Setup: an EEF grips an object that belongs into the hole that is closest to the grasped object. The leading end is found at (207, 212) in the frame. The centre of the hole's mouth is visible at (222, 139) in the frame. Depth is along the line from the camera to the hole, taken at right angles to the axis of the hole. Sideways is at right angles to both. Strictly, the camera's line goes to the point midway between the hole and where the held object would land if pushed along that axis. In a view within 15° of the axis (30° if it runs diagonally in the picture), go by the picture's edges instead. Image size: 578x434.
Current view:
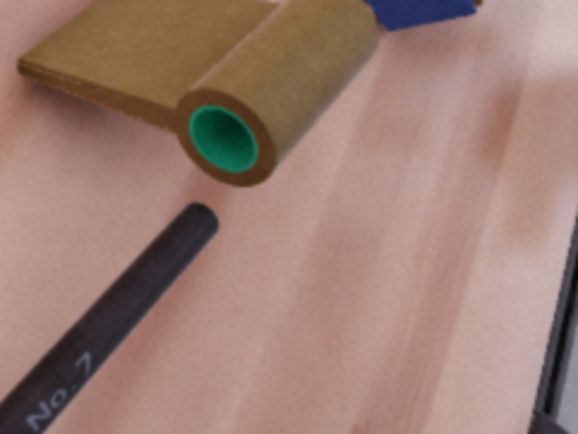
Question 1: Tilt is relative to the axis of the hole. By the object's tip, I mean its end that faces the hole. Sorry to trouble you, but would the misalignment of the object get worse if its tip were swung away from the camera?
No
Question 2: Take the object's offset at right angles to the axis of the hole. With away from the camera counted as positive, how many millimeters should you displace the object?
-7 mm
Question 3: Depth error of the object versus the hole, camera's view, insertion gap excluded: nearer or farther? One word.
farther
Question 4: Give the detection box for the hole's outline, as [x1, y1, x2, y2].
[192, 109, 253, 168]
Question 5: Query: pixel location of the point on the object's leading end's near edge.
(215, 204)
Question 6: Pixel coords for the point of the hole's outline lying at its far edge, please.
(207, 156)
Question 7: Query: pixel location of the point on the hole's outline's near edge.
(239, 121)
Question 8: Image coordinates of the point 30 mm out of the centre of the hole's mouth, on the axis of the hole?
(118, 246)
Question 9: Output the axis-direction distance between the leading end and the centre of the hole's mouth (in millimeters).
8
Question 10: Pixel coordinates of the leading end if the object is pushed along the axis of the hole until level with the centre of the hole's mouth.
(232, 185)
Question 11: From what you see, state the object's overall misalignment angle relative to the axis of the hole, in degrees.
5
